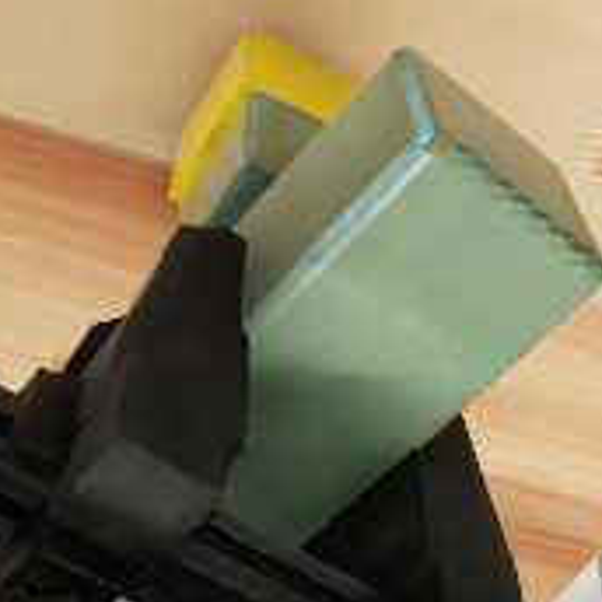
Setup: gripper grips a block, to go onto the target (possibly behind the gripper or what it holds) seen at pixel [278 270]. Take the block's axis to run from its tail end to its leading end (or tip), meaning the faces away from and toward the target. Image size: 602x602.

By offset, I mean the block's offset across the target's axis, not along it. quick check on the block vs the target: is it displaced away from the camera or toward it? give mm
toward the camera, 4.4 mm
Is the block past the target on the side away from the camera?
No
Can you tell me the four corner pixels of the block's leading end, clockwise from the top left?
(403, 35), (562, 167), (187, 529), (37, 449)
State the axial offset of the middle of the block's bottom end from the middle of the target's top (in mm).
17.9 mm
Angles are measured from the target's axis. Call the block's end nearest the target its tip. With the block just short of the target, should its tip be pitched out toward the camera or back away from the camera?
Out toward the camera
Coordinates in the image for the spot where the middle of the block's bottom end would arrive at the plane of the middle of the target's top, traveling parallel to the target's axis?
(282, 248)
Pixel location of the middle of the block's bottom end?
(279, 317)
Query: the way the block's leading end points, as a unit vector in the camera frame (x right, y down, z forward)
[-0.04, -0.61, 0.79]
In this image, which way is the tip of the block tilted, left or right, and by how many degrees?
Left, 3 degrees
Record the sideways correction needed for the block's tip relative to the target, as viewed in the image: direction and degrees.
Right, 3°
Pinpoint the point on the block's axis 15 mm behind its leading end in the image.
(282, 380)
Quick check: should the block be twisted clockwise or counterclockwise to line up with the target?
counterclockwise
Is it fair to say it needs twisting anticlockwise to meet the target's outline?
Yes
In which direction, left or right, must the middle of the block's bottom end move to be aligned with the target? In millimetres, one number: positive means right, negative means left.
-0.4
